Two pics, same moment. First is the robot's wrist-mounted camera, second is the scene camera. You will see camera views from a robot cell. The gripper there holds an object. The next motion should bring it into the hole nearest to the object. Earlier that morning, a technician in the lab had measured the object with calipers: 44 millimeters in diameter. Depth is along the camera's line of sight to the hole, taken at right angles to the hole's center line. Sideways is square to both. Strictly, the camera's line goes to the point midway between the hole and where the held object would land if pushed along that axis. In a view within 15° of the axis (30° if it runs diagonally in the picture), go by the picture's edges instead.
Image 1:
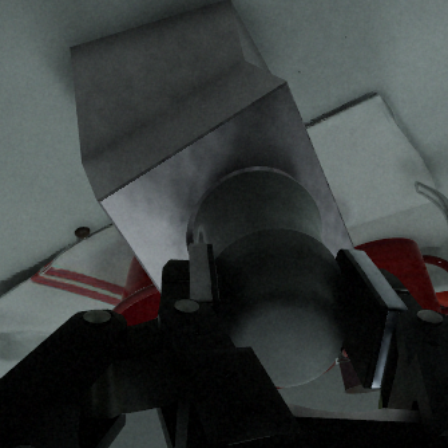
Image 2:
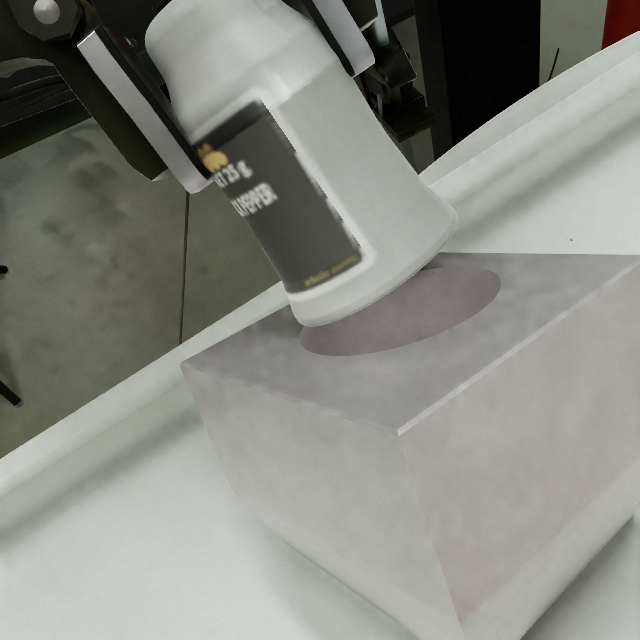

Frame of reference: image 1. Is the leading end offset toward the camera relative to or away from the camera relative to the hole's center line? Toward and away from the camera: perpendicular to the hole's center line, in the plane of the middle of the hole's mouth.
toward
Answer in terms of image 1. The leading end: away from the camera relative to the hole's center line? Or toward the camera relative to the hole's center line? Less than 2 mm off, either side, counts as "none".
toward
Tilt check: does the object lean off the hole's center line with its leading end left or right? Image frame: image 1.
right
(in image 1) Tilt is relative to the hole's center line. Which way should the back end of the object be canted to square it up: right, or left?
It should be canted right.
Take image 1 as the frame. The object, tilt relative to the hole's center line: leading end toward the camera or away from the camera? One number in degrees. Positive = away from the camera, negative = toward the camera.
+12
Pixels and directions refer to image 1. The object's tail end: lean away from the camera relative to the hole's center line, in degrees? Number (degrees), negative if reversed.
-12
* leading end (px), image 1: (256, 231)
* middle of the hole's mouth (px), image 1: (249, 230)
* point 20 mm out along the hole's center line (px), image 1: (271, 255)
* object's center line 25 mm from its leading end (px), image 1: (265, 263)
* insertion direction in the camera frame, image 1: [-0.27, -0.47, 0.84]
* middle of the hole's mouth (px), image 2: (397, 307)
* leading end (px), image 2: (377, 269)
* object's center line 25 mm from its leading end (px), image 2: (316, 180)
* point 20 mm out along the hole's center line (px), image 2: (372, 226)
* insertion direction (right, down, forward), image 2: [0.31, 0.90, 0.31]
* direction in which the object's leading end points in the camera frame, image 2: [0.56, 0.78, 0.27]
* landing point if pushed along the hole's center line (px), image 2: (388, 304)
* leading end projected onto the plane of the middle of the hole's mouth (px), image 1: (247, 220)
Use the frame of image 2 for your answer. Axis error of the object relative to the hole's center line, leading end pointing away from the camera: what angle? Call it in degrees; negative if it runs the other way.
0
